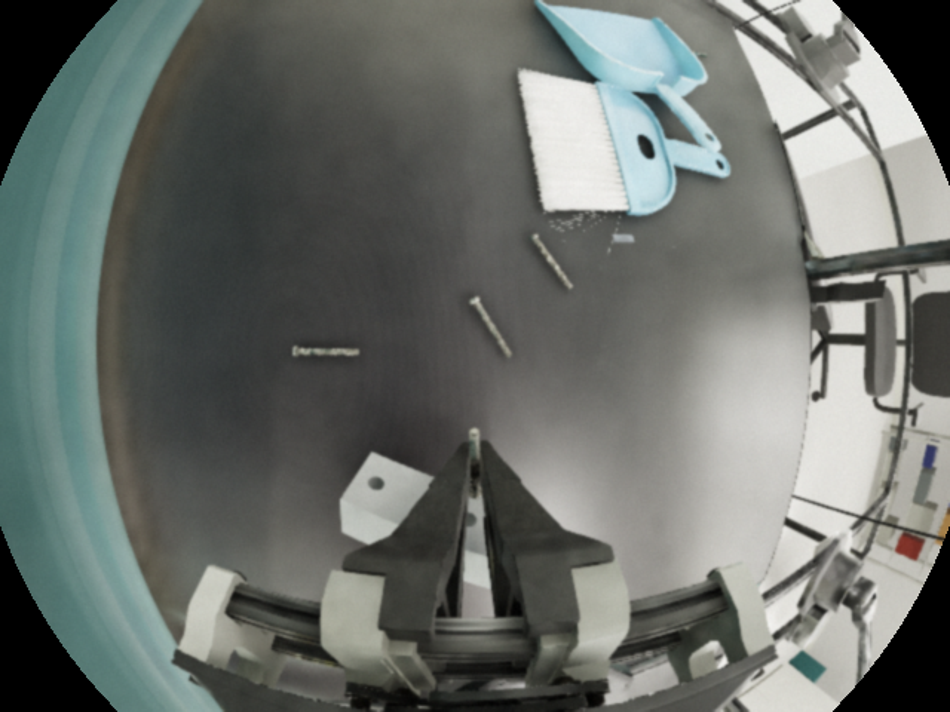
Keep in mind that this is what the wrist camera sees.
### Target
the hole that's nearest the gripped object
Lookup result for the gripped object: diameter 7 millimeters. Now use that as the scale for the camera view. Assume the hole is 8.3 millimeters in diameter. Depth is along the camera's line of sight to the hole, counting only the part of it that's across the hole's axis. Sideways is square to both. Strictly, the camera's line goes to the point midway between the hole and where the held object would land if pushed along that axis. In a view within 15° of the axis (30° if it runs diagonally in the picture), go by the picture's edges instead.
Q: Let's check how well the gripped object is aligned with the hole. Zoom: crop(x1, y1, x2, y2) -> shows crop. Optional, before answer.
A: crop(420, 400, 570, 550)
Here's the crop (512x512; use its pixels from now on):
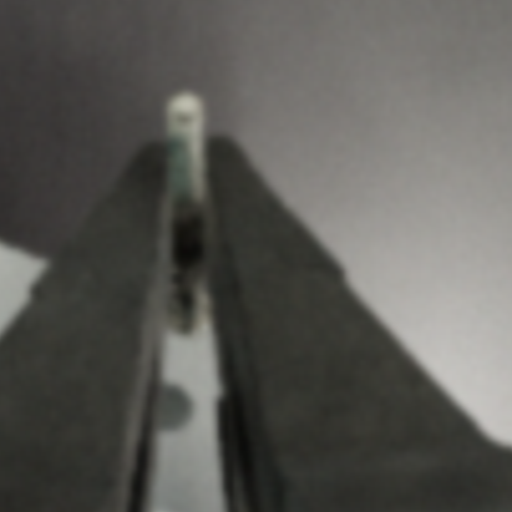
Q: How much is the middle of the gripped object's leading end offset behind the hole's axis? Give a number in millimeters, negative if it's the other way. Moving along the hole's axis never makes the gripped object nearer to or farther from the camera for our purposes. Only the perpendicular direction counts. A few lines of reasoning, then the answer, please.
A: Leading end at (189, 321), hole at (166, 406)
Gap along the axis ≈ 15.3 mm
Pushed straight in, it lands at (162, 380)
Its miss has a component of 22.0 px away from the viewer
Scale that way ≈ 5.64 px/mm
Offset = 22.0 / 5.64 = 3.9 mm
=> 3.9
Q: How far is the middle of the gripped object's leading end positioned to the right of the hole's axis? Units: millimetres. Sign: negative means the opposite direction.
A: -2.2
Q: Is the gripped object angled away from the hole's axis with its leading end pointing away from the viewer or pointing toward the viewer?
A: Away
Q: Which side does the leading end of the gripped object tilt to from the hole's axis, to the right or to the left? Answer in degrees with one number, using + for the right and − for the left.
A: 14
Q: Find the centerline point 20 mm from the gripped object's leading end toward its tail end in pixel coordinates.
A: (187, 231)
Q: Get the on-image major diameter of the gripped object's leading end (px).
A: 52
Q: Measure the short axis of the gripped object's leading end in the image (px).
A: 42
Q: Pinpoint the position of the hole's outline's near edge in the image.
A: (156, 428)
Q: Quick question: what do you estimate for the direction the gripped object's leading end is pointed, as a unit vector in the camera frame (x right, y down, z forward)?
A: [0.01, 0.84, 0.55]
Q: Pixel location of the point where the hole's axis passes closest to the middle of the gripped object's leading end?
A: (194, 349)
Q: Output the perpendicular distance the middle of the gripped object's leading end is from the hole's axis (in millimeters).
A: 4.5
